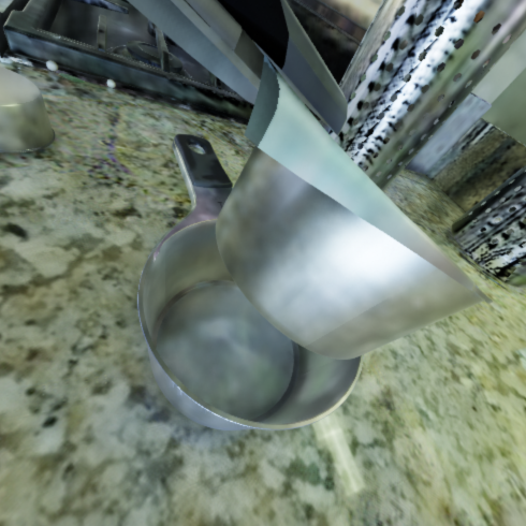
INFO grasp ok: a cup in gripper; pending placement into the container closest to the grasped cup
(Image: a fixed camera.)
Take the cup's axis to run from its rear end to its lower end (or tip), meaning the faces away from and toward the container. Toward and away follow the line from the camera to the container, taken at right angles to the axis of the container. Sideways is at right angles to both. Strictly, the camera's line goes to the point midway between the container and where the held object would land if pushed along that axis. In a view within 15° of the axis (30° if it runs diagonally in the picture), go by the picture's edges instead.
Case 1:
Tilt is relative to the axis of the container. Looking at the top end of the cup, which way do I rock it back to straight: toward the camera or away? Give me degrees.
Toward the camera, 17°
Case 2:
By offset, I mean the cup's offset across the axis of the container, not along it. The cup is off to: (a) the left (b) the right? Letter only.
b
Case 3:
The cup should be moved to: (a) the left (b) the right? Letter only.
a
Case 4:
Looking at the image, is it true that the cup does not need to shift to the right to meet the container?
Yes
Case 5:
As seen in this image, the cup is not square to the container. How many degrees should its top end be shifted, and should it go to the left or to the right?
8 degrees, to the left
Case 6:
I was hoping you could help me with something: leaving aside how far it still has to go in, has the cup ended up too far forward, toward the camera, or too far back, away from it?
back
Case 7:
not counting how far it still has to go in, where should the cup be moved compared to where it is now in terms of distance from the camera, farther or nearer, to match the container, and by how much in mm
nearer, 5 mm
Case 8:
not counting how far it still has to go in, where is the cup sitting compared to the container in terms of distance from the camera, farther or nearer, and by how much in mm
farther, 5 mm
